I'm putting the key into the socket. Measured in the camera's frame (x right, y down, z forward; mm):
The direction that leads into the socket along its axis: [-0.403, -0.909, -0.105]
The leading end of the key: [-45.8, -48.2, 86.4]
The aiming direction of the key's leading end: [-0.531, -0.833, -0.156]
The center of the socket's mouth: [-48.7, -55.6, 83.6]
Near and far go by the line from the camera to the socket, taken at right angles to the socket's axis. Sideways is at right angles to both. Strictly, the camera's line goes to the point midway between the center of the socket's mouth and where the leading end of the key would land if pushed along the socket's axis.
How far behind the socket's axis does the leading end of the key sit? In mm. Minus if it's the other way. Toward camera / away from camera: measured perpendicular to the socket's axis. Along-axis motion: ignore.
1.9

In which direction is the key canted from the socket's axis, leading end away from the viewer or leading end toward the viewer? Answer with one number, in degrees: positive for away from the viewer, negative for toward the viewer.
-1

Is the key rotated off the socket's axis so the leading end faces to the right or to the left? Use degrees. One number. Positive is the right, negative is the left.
-9
